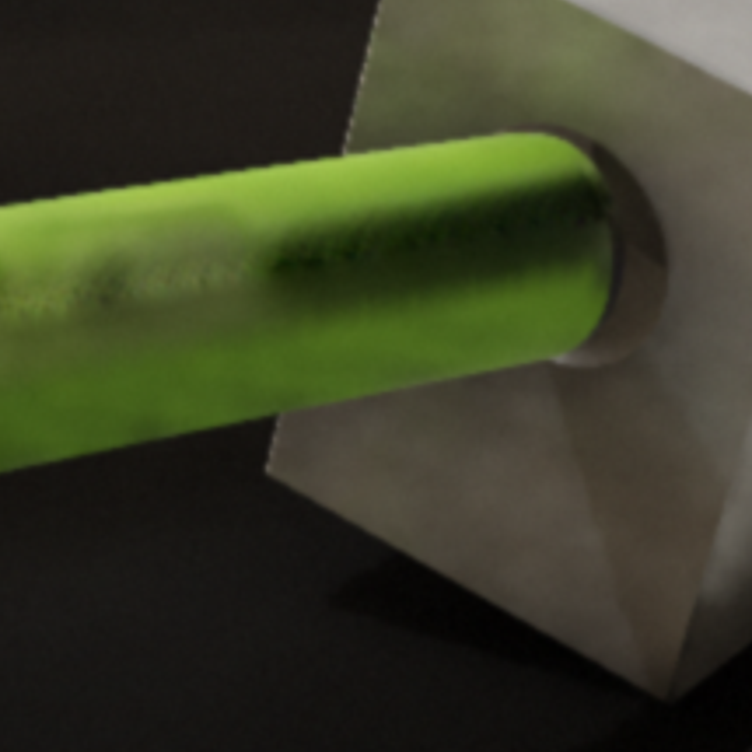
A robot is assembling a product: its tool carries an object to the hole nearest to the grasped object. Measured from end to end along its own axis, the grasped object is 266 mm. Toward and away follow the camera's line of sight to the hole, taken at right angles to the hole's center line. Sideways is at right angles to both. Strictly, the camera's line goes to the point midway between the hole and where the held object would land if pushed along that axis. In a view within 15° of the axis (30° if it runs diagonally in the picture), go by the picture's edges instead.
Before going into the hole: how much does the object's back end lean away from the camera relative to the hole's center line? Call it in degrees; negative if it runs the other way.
3.8
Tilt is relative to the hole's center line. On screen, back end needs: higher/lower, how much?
Lower, 13.1°
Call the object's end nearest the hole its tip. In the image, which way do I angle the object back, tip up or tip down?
Tip up
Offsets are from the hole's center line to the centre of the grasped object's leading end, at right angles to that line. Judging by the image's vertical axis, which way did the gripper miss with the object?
Up
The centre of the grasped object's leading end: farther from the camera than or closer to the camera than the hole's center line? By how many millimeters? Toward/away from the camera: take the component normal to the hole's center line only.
1.4 mm closer
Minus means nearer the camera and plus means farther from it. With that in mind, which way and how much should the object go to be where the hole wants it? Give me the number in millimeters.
+1.4 mm
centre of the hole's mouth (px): (559, 245)
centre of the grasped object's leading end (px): (550, 241)
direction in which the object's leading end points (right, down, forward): [0.63, -0.12, 0.77]
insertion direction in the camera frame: [0.48, -0.30, 0.82]
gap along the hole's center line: 2.5 mm
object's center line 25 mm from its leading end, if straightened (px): (382, 336)
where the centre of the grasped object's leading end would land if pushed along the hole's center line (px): (566, 232)
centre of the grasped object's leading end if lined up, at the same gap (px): (543, 254)
